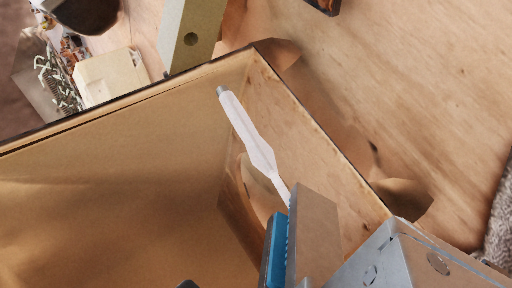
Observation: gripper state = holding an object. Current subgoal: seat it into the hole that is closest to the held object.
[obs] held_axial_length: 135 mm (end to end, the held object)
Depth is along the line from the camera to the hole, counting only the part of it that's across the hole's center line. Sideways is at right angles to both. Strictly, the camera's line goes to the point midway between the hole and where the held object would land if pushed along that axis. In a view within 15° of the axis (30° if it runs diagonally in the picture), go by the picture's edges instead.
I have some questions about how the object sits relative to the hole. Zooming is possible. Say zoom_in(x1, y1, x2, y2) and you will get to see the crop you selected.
zoom_in(140, 20, 270, 150)
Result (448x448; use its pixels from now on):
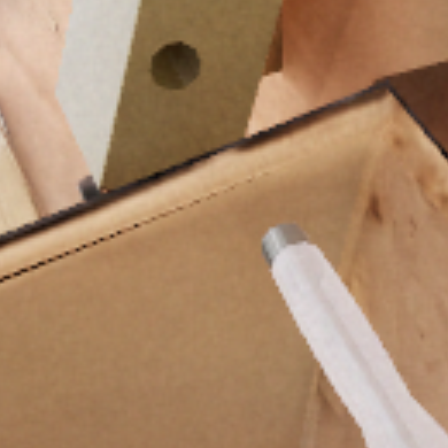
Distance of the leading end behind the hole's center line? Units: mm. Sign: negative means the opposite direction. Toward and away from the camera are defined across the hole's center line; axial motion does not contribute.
1.0
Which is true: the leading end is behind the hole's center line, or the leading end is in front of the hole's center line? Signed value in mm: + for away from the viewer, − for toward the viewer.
1.0
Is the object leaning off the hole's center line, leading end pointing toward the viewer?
Yes
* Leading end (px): (282, 240)
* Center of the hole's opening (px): (175, 66)
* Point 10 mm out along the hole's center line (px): (187, 87)
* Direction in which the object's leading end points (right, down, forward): [-0.40, -0.66, 0.63]
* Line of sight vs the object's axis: 42°
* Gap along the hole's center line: 70.6 mm
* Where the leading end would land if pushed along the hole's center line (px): (180, 68)
